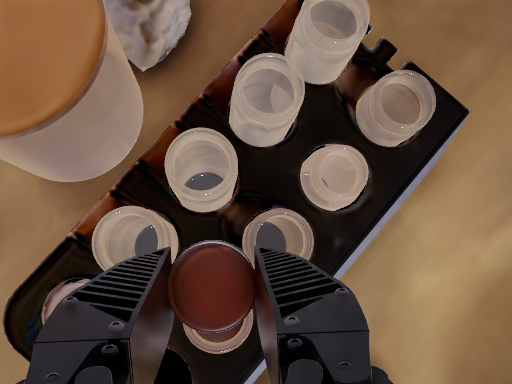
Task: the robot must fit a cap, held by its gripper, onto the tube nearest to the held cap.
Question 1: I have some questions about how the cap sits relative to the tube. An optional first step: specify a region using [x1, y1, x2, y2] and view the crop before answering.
[100, 140, 340, 380]
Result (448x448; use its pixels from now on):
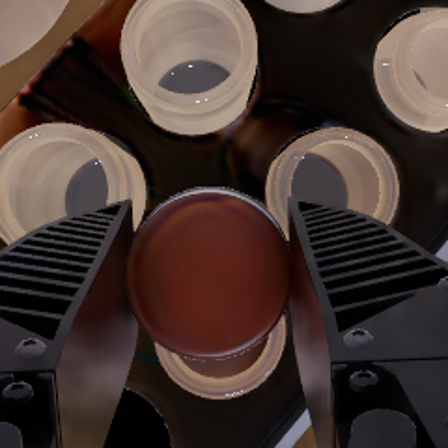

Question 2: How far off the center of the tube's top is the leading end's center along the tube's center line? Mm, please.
Unclear when looking along the axis: about 0 to 21 mm. A look from the side would settle it.

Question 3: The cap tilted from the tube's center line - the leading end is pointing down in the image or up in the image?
Up

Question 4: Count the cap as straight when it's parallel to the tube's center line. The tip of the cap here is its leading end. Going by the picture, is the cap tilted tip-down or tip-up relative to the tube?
tip-up

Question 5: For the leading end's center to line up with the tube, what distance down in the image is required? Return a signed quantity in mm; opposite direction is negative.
14.1

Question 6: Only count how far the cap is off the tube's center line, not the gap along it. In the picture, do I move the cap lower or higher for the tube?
Move it lower in the picture.

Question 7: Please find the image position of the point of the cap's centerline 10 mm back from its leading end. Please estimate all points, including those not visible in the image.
(209, 273)

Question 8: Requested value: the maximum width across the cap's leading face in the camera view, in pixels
164

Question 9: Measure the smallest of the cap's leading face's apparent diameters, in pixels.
160

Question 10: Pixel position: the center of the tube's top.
(220, 334)

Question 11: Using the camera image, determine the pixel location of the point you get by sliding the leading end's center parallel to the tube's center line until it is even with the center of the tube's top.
(211, 264)

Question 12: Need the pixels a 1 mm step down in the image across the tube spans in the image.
5.0

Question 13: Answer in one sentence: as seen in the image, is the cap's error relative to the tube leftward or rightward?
Its error is leftward.

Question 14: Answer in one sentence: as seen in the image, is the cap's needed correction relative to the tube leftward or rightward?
Its needed correction is rightward.

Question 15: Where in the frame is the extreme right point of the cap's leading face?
(291, 267)

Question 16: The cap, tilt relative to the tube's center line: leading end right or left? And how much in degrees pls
1.1° right

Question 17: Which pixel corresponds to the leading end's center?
(210, 267)

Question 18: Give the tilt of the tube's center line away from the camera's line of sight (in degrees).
6.5
